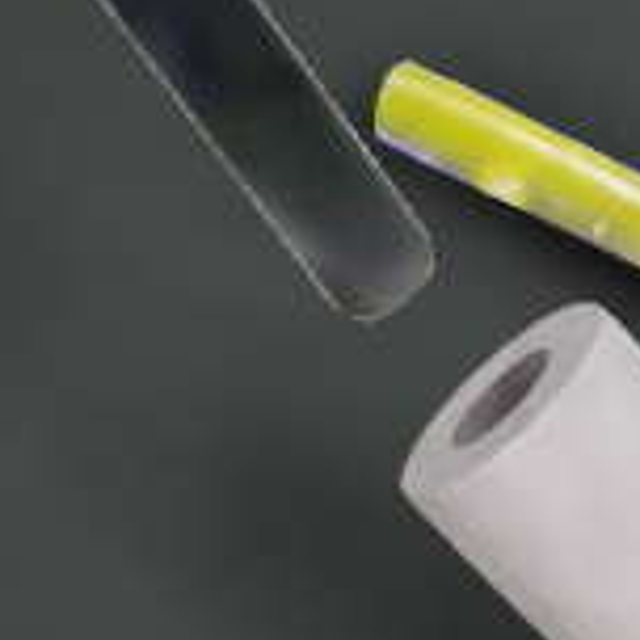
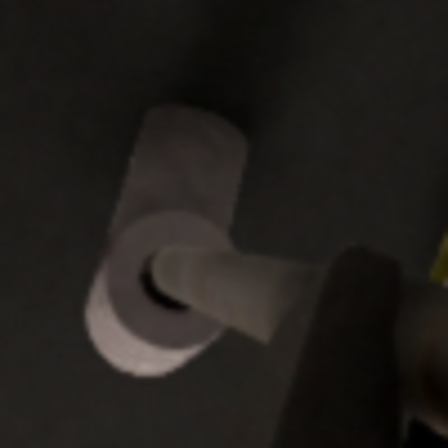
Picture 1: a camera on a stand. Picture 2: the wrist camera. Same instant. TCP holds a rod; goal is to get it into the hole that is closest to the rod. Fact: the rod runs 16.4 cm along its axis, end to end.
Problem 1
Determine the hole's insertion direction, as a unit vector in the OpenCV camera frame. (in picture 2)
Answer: [-0.10, 0.26, 0.96]
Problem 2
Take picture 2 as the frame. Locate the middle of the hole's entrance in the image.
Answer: [174, 279]
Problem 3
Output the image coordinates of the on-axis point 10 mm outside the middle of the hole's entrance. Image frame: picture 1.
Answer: [399, 293]
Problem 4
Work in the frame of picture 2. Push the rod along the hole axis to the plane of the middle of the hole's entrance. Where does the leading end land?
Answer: [171, 283]
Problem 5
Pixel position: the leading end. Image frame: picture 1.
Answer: [396, 291]
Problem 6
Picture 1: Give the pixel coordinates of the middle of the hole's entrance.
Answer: [500, 398]
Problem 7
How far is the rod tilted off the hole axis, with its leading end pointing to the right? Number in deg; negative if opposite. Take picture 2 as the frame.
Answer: -0.5
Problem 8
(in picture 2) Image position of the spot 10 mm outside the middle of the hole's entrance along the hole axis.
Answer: [183, 268]
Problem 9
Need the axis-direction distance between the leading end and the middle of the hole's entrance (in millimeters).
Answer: 10.3 mm
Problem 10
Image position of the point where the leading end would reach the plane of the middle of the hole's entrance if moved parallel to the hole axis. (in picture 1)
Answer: [501, 400]
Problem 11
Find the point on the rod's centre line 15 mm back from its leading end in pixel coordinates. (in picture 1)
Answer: [263, 111]
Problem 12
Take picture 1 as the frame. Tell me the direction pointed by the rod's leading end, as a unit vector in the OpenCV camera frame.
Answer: [0.56, 0.71, 0.43]
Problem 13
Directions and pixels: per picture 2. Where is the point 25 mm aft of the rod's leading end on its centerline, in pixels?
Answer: [207, 280]
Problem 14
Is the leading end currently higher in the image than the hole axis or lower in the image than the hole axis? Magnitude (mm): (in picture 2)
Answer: lower, 0.5 mm
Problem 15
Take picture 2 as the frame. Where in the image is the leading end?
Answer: [180, 271]
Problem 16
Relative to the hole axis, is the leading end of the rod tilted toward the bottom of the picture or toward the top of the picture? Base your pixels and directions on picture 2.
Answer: up
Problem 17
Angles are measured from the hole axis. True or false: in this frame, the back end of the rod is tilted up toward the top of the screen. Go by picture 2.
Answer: False
